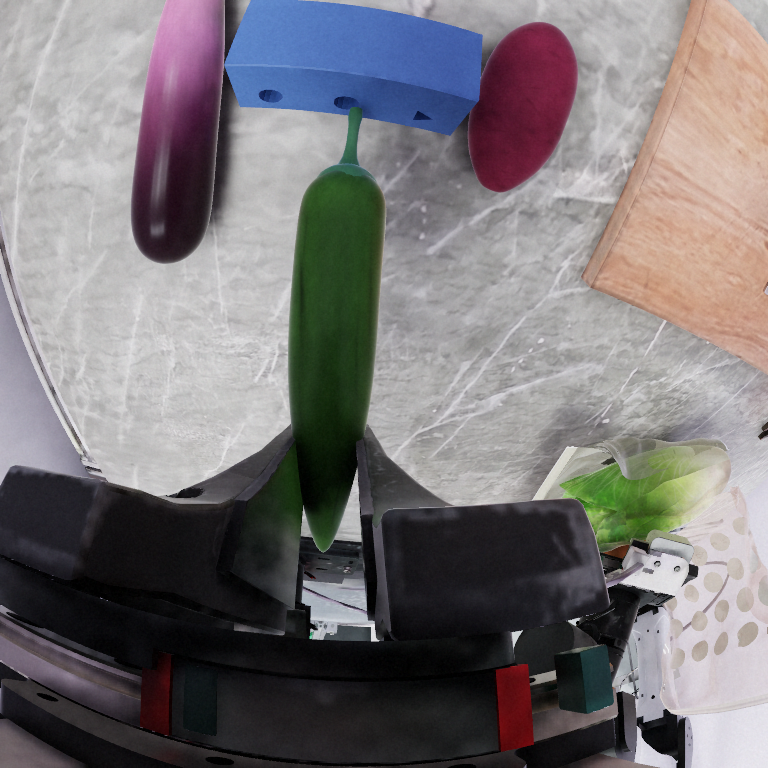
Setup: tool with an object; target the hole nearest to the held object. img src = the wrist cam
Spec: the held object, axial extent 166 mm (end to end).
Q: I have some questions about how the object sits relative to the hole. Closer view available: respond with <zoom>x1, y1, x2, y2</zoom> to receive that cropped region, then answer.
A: <zoom>310, 80, 420, 190</zoom>
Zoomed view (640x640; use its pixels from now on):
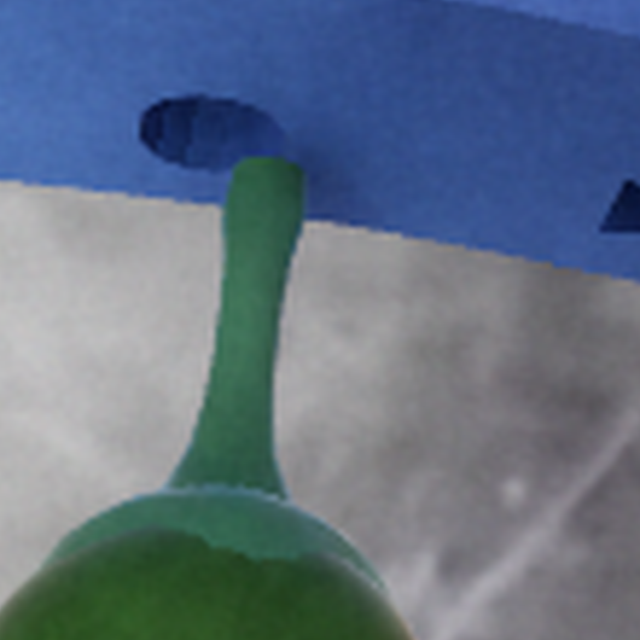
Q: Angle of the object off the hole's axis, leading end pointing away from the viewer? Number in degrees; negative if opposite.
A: 0
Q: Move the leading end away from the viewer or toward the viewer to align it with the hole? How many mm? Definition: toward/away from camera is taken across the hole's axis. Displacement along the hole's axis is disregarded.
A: 0 mm
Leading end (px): (269, 172)
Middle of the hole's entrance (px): (209, 134)
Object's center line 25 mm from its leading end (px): (226, 541)
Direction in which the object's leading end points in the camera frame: [0.08, -0.98, -0.18]
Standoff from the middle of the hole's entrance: 2 mm
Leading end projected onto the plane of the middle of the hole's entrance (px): (274, 146)
